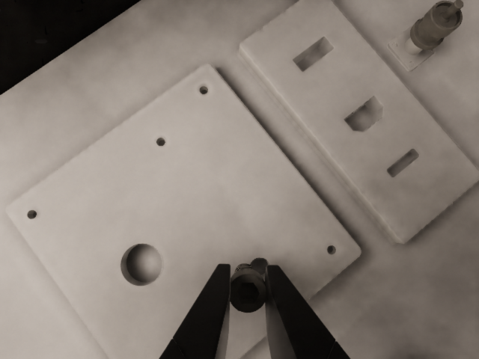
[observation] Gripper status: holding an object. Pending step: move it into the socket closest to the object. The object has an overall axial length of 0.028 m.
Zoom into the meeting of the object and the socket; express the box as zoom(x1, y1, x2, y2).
zoom(190, 220, 290, 320)
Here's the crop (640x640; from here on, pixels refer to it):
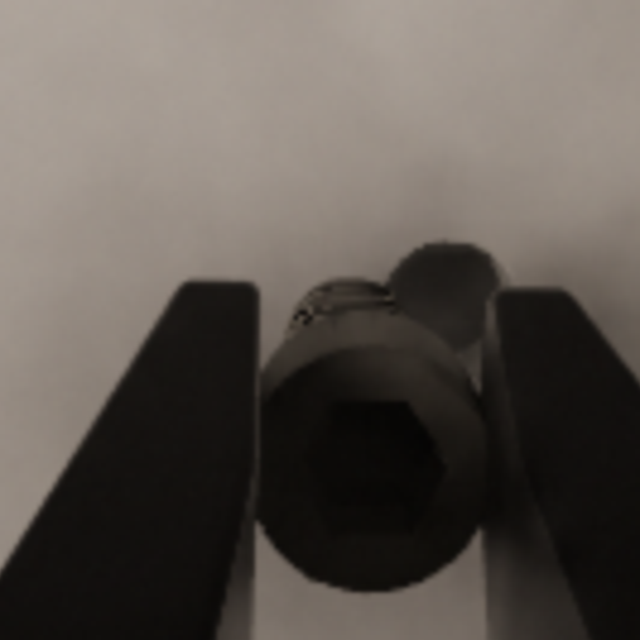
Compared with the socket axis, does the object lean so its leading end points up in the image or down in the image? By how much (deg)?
4° up
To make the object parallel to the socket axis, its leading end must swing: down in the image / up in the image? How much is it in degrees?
4° down
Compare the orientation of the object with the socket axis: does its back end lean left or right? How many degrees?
0°
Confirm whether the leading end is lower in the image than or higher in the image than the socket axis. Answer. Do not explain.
lower
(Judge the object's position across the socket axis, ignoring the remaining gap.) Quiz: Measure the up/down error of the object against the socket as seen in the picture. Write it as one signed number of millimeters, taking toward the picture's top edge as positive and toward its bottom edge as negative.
-1 mm
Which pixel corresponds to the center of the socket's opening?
[449, 310]
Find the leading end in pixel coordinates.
[347, 338]
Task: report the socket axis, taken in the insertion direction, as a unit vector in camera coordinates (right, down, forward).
[-0.03, 0.12, 0.99]
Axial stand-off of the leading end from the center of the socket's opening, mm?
Can't tell exactly when looking along the axis: about 0 to 11 mm. A look from the side would settle it.
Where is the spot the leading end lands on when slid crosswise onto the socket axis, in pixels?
[454, 317]
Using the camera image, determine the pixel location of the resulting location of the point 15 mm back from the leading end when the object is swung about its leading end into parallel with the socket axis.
[360, 381]
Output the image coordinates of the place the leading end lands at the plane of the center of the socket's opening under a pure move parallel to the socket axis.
[345, 331]
